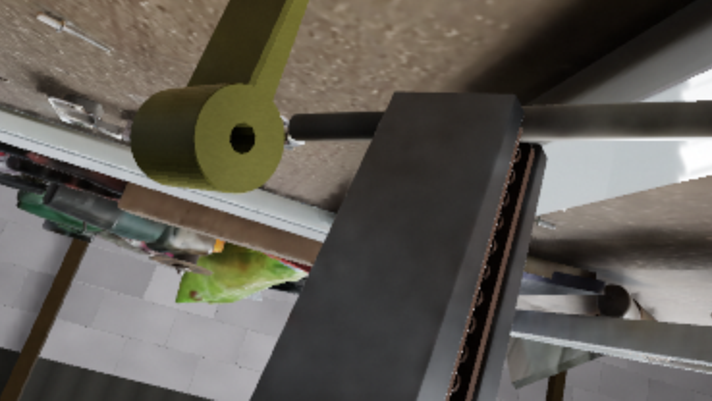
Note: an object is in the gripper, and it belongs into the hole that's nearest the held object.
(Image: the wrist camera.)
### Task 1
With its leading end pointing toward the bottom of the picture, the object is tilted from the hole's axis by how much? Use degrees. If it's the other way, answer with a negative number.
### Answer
+1
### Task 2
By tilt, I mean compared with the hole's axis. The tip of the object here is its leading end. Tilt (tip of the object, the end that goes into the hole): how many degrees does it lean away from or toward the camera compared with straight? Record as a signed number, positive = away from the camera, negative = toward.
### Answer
-8°
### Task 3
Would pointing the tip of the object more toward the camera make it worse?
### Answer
Yes
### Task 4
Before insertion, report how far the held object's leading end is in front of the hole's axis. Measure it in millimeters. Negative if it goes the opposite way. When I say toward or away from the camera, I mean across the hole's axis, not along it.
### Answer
+2.7
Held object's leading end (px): (296, 127)
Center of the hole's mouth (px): (242, 138)
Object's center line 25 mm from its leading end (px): (402, 125)
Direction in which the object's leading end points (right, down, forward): [-0.85, 0.02, 0.52]
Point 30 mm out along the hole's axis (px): (336, 139)
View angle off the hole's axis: 37 deg
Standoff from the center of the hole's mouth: 21.0 mm
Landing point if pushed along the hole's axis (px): (233, 127)
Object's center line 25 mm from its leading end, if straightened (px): (391, 127)
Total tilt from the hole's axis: 8 deg
